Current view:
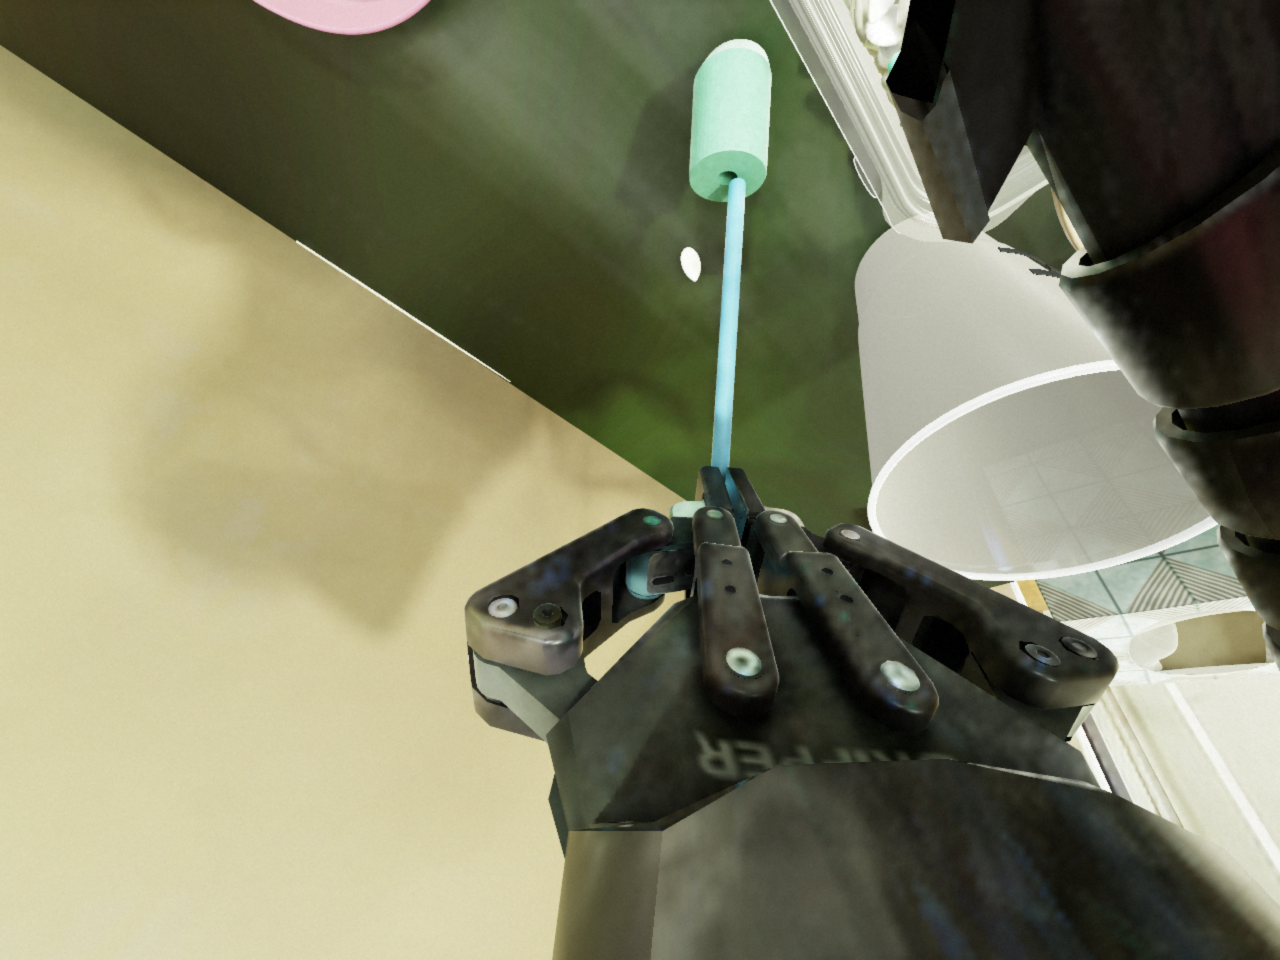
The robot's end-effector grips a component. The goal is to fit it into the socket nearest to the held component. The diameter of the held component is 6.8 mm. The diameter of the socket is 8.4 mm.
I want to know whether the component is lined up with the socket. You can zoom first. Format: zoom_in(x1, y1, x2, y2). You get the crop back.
zoom_in(680, 170, 780, 270)
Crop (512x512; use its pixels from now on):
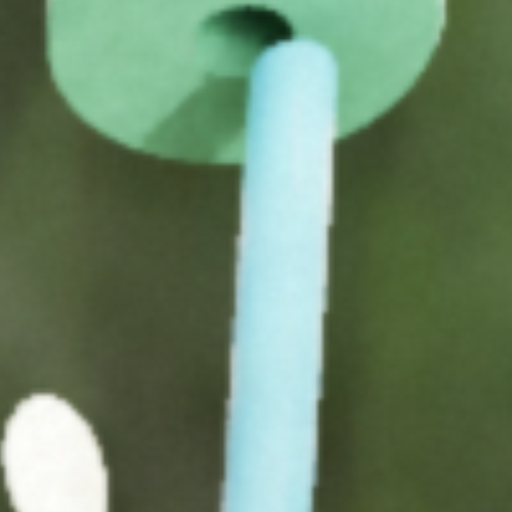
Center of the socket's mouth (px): [241, 42]
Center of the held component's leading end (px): [294, 64]
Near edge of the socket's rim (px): [242, 5]
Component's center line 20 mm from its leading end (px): [279, 300]
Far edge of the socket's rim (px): [240, 77]
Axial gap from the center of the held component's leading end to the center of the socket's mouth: 2.1 mm
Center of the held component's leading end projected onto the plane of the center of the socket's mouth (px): [295, 38]
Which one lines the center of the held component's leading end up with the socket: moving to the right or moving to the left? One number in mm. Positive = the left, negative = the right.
+4.2
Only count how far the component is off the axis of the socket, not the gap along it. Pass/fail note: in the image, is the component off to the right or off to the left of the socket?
Off to the right
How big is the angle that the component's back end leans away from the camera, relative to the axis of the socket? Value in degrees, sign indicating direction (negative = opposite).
-6
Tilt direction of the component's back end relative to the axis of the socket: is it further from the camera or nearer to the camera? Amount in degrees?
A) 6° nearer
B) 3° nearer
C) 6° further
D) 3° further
A
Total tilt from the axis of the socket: 6°
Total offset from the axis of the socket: 4.2 mm
